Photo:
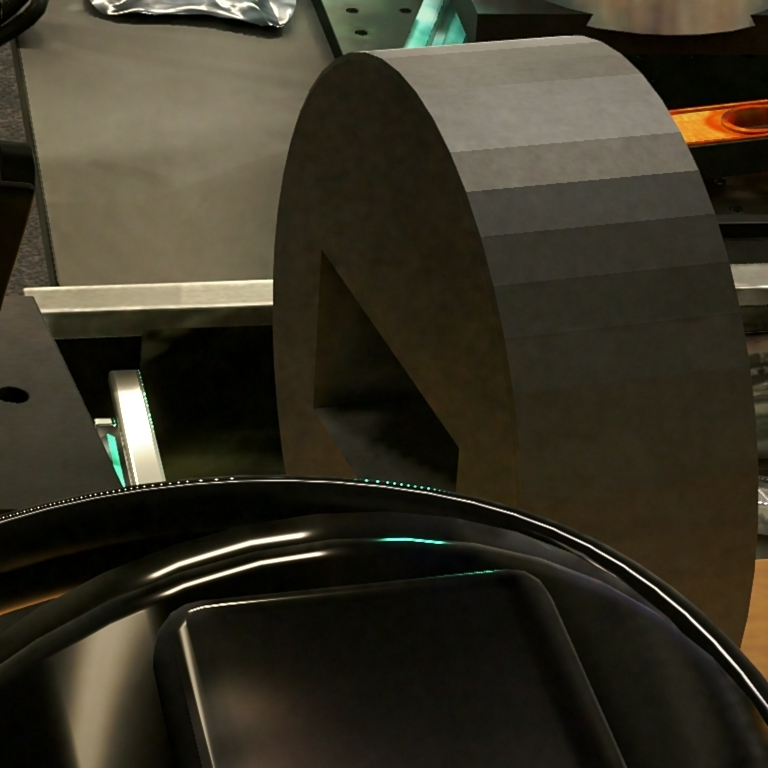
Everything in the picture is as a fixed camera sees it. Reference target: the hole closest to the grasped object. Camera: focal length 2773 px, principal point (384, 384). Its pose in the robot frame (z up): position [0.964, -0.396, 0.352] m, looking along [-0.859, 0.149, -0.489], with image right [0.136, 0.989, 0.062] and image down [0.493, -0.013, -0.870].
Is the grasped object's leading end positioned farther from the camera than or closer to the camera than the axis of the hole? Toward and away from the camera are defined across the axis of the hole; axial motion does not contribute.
farther
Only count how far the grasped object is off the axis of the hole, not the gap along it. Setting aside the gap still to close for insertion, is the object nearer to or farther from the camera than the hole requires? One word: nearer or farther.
farther
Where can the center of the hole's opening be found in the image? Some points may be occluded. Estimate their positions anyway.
(380, 425)
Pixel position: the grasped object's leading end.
(72, 475)
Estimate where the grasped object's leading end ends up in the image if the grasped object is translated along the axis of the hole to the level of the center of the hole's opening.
(373, 438)
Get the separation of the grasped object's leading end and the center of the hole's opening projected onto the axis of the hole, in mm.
58
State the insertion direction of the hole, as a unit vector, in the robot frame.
[-0.20, 0.98, 0.00]
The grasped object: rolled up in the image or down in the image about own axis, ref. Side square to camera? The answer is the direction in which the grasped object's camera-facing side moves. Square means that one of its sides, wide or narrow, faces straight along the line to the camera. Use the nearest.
down
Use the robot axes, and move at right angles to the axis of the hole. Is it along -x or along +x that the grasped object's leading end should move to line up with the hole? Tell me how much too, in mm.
3 mm +x
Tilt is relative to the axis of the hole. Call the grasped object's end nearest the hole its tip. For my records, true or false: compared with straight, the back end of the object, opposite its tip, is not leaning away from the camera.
True
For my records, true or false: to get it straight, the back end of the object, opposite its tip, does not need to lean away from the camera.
False
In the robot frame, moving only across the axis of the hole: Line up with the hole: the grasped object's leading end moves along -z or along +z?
+z
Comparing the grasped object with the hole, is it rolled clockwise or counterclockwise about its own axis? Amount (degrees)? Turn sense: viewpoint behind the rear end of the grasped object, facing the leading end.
0 deg
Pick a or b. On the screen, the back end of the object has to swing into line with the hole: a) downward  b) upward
a
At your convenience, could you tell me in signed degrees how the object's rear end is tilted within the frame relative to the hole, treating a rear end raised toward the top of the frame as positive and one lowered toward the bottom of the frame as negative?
+5°
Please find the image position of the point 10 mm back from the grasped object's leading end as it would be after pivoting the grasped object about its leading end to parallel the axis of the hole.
(18, 482)
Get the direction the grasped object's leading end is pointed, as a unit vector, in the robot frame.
[-0.21, 0.97, -0.11]
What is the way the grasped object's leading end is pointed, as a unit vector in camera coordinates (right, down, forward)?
[0.93, -0.01, 0.38]
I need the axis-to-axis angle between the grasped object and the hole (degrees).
7
